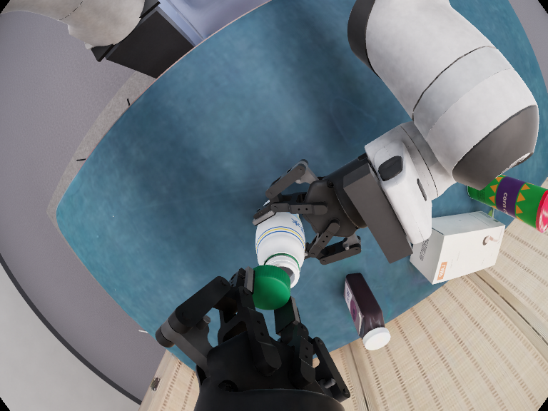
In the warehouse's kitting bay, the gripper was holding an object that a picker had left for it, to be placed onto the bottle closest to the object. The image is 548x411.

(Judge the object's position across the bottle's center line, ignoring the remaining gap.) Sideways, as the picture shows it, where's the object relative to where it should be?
Too far left
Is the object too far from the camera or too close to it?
Too close to the camera, by 2.3 mm.
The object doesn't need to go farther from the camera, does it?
Yes, it does.
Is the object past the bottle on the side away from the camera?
No
